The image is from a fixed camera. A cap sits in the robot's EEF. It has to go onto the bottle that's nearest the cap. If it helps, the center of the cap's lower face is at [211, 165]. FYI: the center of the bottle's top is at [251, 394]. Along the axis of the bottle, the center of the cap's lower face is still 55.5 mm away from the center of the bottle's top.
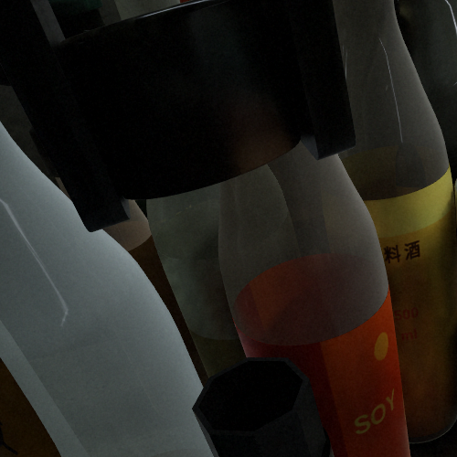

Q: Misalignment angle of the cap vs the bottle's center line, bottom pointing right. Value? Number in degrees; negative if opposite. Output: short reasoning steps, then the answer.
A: Bottom at [211, 165]
20 mm back along its center line: [169, 46]
If it were straight, that would be at [174, 47]
The difference has a component of 3.5 px left
At about 6.22 px/mm, that's 3.5 / 6.22 = 0.6 mm
Its upper end leans asin(0.6 / 20) = 2° that way, so its bottom points right
=> 2
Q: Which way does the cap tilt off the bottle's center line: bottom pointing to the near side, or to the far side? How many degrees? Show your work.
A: If it were straight, the cap would be seen about 71° from end-on
It's seen about 80° from end-on
Its upper end leans 80 - 71 = 9° to the far side, so its bottom points to the near side
=> 9 deg to the near side
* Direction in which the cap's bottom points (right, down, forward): [0.24, 0.84, 0.48]
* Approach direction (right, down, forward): [0.17, 0.78, 0.61]
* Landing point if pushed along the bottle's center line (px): [283, 389]
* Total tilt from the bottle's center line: 9 deg
